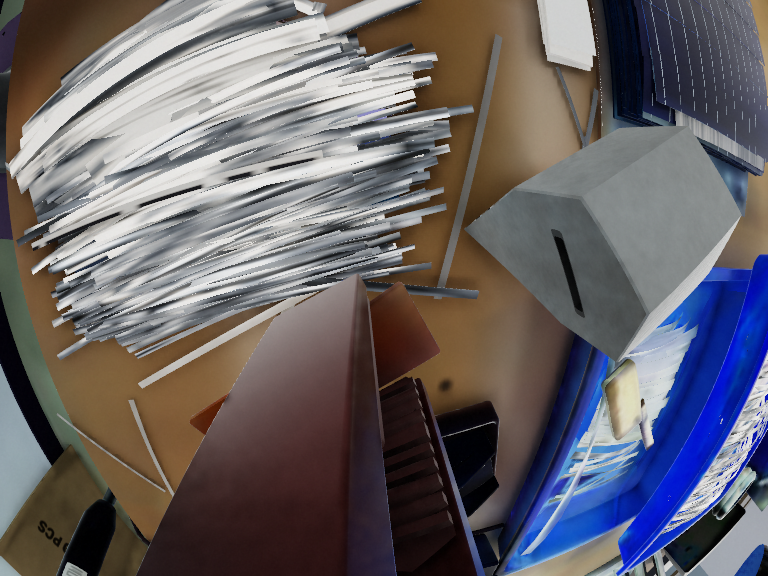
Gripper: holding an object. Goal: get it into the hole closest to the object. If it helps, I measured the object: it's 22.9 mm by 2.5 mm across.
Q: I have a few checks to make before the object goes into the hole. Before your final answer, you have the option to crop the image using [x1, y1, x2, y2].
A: [320, 20, 690, 390]
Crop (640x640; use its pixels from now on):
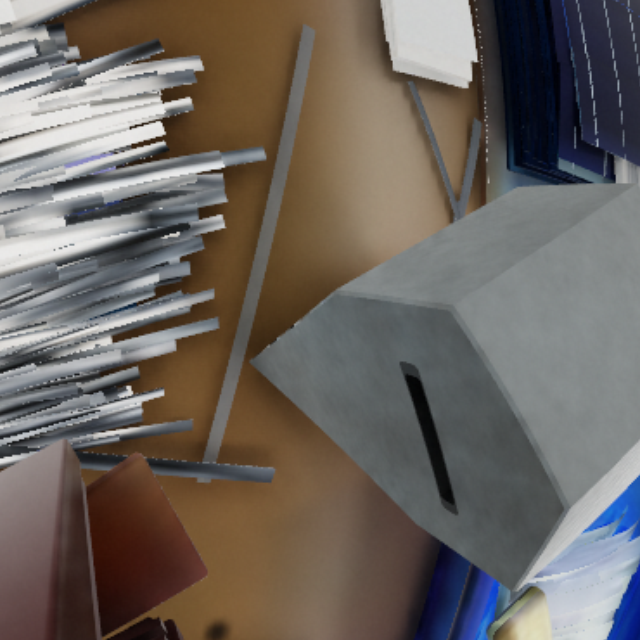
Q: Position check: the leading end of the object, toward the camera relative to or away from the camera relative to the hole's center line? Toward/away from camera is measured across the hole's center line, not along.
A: Toward
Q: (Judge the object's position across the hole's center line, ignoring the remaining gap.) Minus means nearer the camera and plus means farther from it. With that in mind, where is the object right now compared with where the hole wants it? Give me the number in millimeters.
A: -8.7 mm
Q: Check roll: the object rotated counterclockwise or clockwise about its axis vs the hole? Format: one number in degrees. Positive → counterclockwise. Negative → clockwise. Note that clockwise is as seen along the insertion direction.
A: -9
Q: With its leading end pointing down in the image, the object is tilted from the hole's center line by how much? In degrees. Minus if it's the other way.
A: 0
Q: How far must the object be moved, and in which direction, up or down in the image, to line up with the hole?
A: 10.9 mm down
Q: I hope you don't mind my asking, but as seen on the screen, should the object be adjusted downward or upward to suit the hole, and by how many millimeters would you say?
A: Downward, 10.9 mm
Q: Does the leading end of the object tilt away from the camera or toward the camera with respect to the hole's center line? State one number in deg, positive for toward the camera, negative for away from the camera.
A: 0
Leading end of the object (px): (178, 516)
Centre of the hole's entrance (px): (432, 442)
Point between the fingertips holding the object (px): (58, 585)
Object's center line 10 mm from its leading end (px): (114, 555)
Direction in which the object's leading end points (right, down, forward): [0.85, -0.52, -0.01]
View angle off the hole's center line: 64 degrees
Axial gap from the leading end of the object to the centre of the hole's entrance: 0.0408 m
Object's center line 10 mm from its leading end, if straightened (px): (113, 555)
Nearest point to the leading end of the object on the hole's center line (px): (216, 584)
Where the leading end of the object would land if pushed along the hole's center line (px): (414, 367)
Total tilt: 0 degrees
